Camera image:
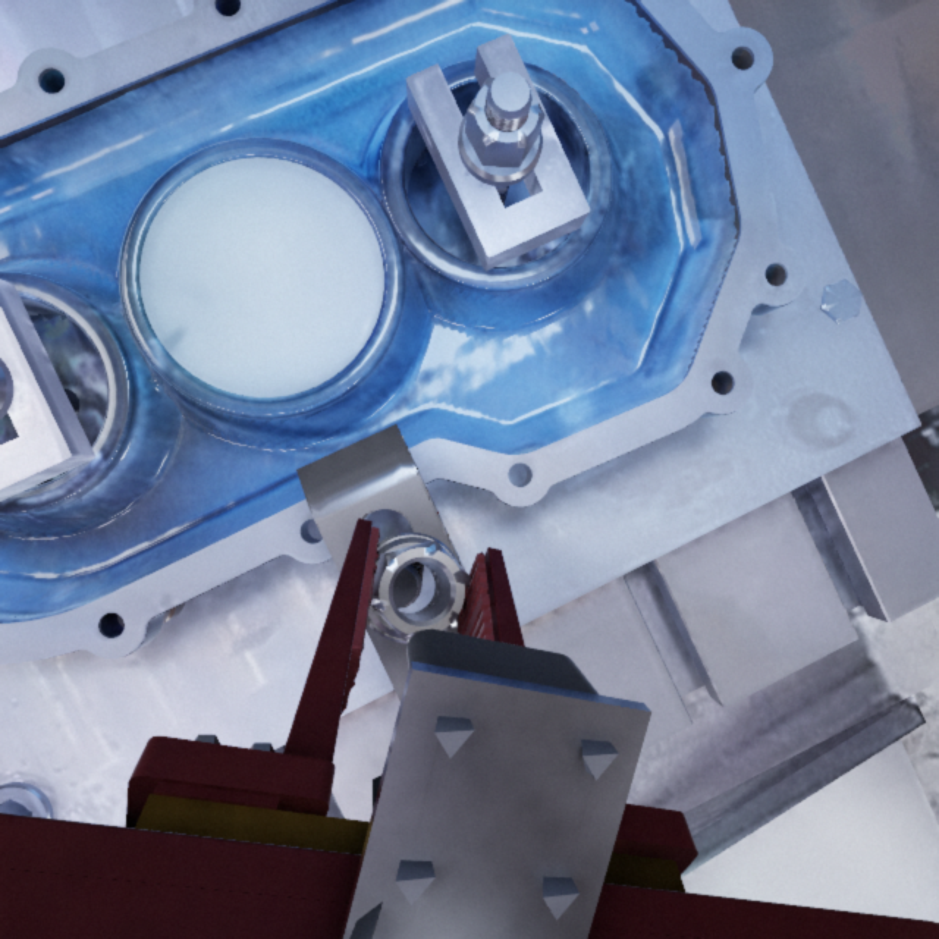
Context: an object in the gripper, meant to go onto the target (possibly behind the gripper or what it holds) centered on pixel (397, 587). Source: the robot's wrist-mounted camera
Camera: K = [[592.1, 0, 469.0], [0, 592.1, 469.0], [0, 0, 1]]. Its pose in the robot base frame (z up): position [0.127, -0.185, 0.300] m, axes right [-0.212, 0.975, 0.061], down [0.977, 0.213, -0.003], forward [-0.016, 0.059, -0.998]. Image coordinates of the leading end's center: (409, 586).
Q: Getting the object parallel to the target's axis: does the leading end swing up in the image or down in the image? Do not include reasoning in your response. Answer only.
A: Up
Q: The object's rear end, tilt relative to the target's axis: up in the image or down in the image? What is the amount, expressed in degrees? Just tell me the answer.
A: Up, 8°
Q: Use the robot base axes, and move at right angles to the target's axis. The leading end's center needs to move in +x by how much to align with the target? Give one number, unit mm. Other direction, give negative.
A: 3.0
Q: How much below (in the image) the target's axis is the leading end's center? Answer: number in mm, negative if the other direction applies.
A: -2.2
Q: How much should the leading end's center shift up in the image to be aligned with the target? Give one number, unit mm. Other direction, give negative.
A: -2.2
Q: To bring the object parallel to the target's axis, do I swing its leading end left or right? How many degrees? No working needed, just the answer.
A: Right, 10°
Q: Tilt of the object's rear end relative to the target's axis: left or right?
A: Right
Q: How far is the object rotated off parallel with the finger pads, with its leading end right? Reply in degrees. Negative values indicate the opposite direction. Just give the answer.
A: 0
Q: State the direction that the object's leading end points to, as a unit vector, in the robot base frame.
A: [0.17, -0.14, -0.98]
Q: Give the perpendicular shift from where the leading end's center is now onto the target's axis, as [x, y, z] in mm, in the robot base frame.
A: [3.0, -3.7, 0.0]
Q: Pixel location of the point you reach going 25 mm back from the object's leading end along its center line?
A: (422, 591)
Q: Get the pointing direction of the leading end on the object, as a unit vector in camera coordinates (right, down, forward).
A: [-0.23, 0.14, 0.96]
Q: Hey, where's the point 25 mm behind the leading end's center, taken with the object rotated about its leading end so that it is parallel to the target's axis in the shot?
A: (406, 605)
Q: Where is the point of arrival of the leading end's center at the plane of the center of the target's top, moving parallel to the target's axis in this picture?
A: (411, 580)
